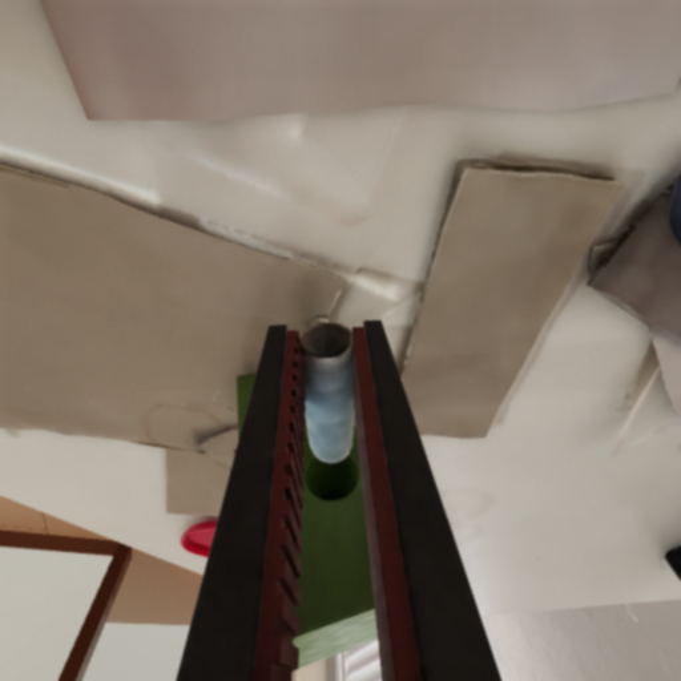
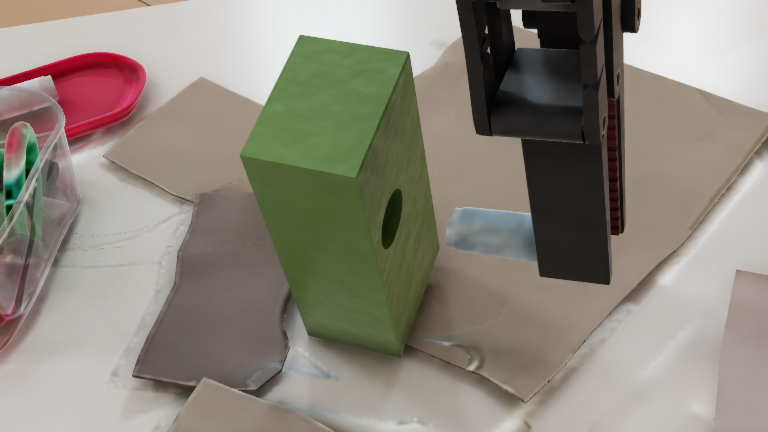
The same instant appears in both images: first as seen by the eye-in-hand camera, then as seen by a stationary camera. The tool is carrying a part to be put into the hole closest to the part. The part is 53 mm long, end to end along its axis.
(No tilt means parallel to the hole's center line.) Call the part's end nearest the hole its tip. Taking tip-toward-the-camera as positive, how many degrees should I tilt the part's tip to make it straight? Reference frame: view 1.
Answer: 6 degrees
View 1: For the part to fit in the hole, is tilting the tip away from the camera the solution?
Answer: No
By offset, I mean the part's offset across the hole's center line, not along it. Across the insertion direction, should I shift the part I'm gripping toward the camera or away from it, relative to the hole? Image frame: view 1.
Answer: I should shift it away from the camera.
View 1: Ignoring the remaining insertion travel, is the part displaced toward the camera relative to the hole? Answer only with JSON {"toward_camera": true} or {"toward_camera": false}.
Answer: {"toward_camera": true}
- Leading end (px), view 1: (331, 446)
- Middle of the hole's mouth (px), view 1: (332, 475)
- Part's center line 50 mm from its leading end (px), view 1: (327, 348)
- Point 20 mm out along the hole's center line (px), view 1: (330, 445)
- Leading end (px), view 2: (451, 227)
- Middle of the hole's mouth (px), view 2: (392, 218)
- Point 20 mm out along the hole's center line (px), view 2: (447, 230)
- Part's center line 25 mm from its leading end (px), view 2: (522, 236)
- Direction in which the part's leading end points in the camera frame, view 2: [-0.93, -0.11, 0.36]
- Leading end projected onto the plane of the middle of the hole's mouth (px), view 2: (391, 215)
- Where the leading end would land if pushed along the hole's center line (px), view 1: (333, 478)
